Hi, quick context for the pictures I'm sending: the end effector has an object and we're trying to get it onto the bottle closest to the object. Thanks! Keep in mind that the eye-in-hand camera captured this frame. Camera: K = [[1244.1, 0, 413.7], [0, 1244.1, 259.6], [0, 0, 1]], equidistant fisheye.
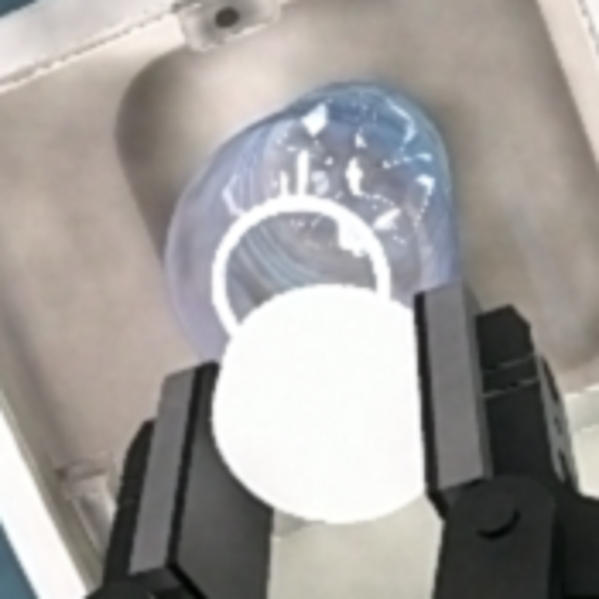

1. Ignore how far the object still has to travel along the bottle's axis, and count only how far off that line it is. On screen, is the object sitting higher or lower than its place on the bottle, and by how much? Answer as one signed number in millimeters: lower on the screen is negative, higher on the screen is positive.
-5.5 mm
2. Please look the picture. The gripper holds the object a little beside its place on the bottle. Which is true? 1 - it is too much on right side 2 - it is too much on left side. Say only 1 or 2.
1
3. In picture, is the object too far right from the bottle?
Yes
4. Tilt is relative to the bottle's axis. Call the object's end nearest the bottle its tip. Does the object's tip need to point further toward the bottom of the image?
Yes
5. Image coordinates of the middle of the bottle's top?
[300, 285]
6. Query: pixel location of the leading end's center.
[337, 386]
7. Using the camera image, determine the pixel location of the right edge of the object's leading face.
[454, 388]
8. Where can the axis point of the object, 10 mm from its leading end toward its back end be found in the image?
[329, 428]
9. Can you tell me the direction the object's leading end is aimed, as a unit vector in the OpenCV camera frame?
[0.05, -0.45, 0.89]
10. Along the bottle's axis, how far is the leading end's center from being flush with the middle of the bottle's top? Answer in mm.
Unclear when looking along the axis: probably 33 to 55 mm. A side view would settle it.
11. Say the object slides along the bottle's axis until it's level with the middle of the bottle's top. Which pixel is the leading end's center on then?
[356, 318]
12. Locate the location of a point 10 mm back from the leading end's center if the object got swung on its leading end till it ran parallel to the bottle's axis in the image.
[331, 408]
